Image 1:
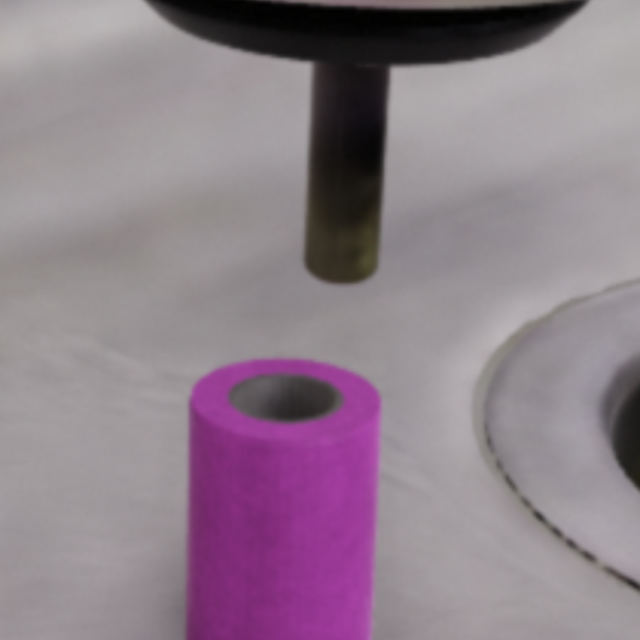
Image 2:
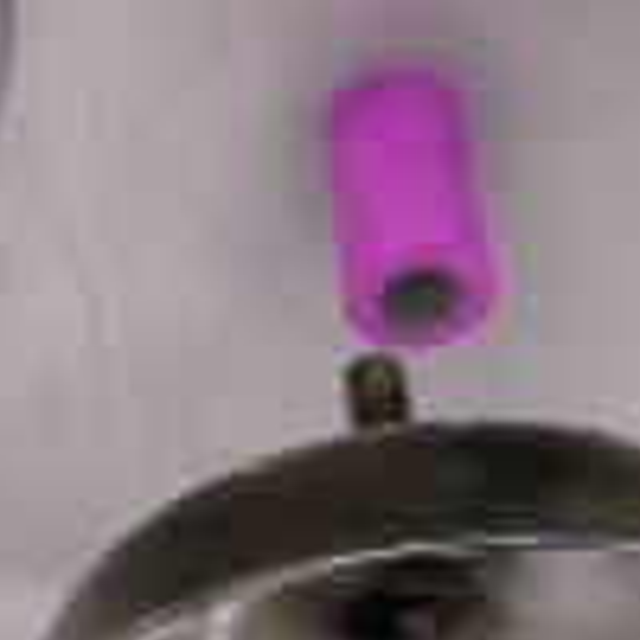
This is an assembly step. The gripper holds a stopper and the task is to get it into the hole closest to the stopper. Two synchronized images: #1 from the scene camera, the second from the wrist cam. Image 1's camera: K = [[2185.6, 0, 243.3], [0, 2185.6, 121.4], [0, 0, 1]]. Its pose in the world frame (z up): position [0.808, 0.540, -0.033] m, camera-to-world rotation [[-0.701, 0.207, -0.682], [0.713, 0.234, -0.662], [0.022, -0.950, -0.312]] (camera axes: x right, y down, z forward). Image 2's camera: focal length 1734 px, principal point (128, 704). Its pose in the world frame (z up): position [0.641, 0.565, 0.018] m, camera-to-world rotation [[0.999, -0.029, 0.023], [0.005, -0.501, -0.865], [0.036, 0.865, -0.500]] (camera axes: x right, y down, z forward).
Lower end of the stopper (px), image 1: (340, 275)
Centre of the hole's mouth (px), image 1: (285, 397)
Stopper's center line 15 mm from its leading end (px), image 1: (348, 115)
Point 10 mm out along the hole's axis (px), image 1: (289, 293)
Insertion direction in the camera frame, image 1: [-0.02, 0.95, 0.31]
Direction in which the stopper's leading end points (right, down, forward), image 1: [-0.03, 0.95, 0.32]
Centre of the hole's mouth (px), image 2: (421, 298)
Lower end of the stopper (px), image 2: (373, 367)
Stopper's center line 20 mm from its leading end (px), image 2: (393, 516)
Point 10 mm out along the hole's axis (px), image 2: (432, 367)
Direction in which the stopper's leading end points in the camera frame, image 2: [-0.03, -0.86, 0.51]
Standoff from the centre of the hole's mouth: 10.0 mm
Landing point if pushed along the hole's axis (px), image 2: (363, 298)
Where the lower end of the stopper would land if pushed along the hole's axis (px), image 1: (336, 377)
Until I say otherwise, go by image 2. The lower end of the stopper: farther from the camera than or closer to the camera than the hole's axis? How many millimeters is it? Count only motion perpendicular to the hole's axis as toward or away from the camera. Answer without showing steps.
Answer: 1.7 mm closer
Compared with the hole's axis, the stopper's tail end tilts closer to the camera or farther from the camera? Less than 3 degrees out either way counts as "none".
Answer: none
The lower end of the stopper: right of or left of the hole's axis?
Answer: Left
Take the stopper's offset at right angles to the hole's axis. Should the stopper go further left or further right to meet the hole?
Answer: right
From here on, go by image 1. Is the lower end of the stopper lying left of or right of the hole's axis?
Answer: Right
